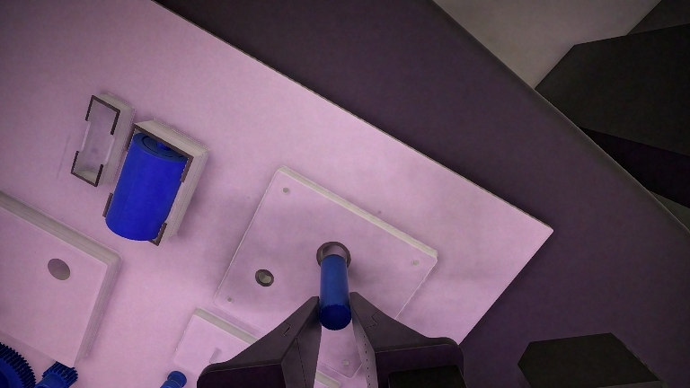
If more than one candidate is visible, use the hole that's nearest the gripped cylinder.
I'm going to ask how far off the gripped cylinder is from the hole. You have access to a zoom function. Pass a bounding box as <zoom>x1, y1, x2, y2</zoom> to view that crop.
<zoom>260, 210, 370, 320</zoom>
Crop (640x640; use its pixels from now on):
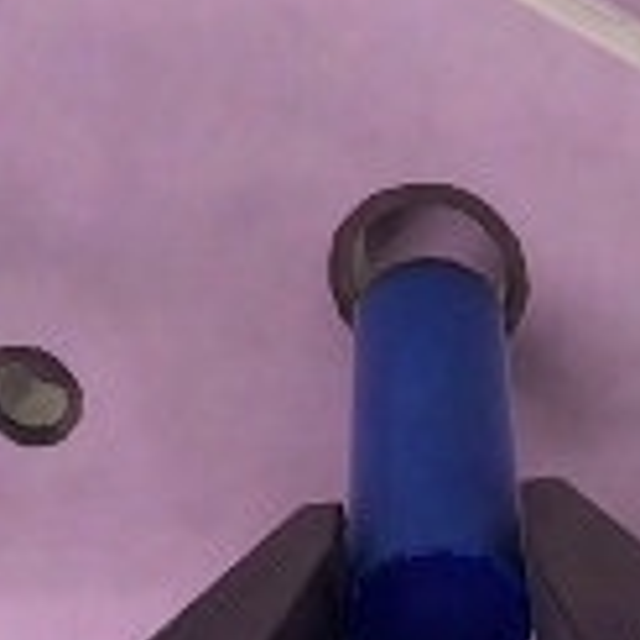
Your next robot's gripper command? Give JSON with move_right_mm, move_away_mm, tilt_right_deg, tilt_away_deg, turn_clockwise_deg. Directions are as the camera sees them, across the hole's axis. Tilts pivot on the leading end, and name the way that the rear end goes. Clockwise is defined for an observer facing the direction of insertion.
{"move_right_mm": -1.7, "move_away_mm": -3.5, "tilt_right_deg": -11, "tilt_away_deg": 1, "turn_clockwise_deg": 0}
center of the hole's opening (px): [427, 276]
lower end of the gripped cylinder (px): [428, 322]
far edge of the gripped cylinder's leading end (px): [407, 386]
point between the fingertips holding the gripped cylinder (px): [452, 521]
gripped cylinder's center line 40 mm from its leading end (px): [438, 556]
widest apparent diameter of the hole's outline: 159 px
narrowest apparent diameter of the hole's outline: 142 px
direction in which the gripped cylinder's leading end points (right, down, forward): [-0.05, -0.34, 0.94]
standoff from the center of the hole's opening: 3 mm
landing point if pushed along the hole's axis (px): [433, 308]
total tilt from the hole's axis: 11°
